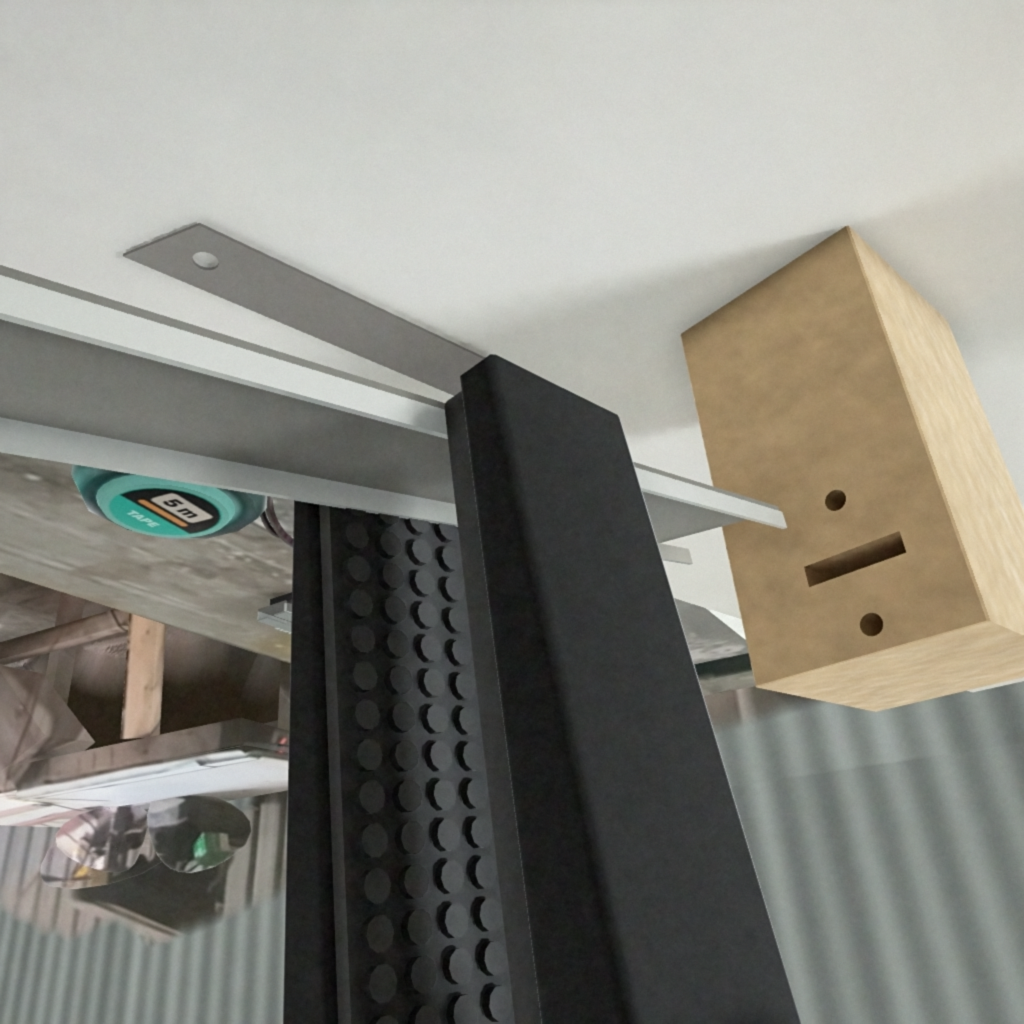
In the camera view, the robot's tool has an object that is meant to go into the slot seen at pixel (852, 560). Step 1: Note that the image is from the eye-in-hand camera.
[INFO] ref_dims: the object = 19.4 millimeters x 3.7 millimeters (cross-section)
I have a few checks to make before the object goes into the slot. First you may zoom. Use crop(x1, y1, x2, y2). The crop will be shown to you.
crop(540, 390, 1000, 850)
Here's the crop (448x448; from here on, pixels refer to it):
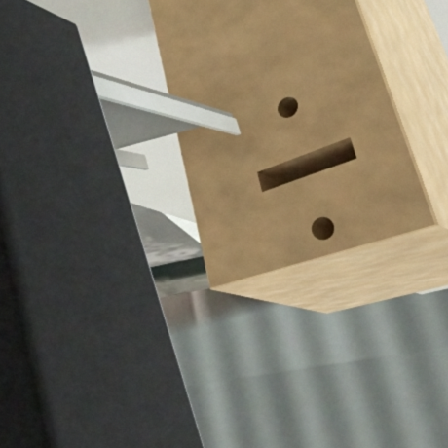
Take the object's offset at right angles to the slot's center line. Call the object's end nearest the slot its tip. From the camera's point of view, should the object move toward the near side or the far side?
Toward the near side.
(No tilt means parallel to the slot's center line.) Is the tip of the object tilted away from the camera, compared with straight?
Yes
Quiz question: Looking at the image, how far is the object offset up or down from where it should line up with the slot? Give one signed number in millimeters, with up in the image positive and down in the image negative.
-5 mm
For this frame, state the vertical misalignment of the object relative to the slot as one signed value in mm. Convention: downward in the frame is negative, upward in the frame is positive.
-5 mm
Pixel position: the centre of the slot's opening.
[304, 165]
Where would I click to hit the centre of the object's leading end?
[188, 143]
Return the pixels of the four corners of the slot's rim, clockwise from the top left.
[256, 172], [350, 137], [356, 158], [262, 192]
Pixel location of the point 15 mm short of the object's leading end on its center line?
[145, 133]
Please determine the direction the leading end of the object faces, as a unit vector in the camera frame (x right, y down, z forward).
[0.68, 0.13, 0.72]
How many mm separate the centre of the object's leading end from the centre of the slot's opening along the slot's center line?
32 mm
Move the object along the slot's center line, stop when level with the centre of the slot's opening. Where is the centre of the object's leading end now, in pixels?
[277, 178]
